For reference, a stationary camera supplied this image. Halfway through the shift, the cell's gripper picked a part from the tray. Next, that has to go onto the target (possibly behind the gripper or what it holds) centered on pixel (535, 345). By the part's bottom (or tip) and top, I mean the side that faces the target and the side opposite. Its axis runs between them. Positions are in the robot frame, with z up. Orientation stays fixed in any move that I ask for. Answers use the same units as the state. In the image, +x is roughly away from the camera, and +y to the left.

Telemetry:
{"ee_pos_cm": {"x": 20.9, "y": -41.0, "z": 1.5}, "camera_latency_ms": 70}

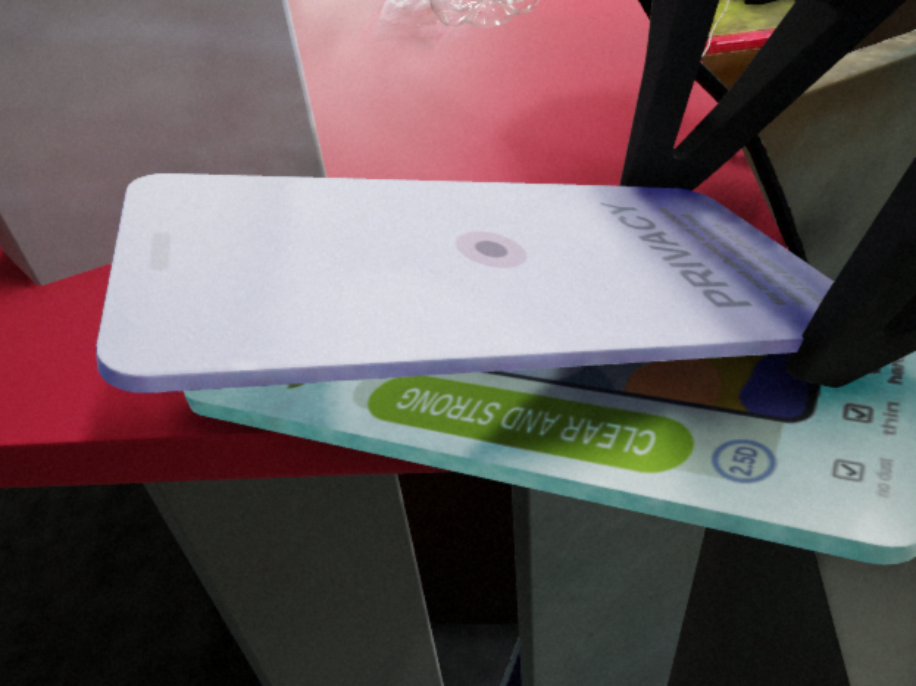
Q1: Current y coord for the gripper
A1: -41.0
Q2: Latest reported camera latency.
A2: 70 ms
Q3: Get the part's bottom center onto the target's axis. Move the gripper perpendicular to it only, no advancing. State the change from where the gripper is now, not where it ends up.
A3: {"x": 0.6, "y": -1.0, "z": 0.0}
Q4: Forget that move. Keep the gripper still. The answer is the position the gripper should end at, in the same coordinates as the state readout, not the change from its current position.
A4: {"x": 20.9, "y": -41.0, "z": 1.5}
